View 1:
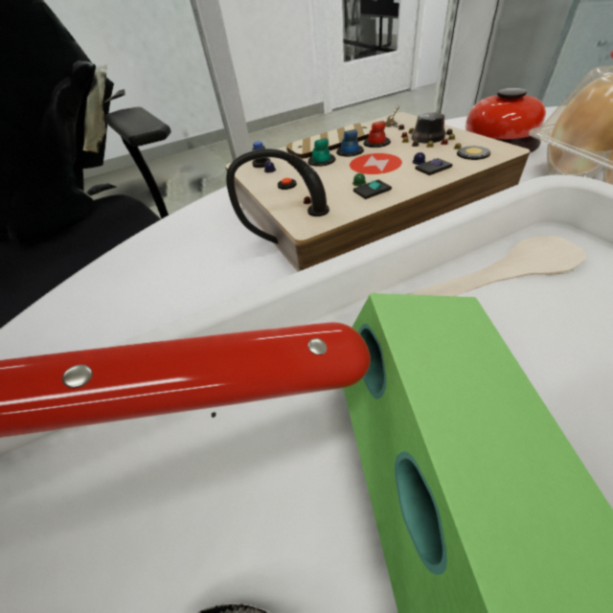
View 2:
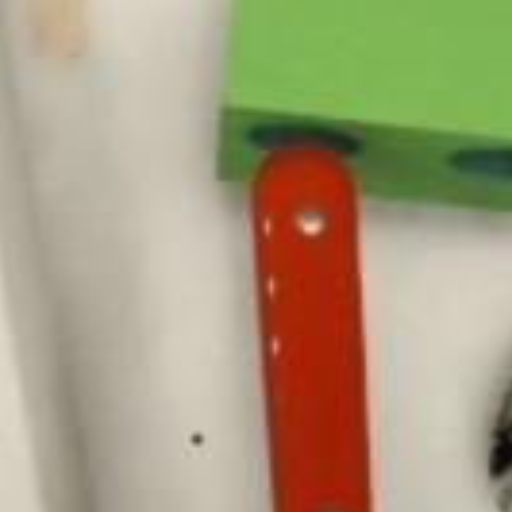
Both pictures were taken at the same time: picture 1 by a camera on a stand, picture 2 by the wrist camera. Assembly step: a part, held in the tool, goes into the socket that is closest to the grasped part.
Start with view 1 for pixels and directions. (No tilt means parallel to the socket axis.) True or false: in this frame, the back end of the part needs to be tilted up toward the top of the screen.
True
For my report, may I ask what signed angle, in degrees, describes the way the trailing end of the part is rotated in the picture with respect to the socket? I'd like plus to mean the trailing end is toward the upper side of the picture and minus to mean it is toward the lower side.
-5.7°
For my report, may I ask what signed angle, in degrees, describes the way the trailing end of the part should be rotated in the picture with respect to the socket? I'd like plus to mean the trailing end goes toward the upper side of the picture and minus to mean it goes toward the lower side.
+5.7°
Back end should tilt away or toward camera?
away
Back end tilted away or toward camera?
toward
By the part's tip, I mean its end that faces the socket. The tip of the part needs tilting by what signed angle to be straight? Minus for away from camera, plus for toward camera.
+5.7°
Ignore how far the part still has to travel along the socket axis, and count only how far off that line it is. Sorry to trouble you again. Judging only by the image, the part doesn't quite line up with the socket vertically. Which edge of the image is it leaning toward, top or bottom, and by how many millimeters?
Top, 2.8 mm
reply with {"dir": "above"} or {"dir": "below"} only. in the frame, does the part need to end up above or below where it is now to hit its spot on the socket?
{"dir": "below"}
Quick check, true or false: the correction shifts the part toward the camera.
False
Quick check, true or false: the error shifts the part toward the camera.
True
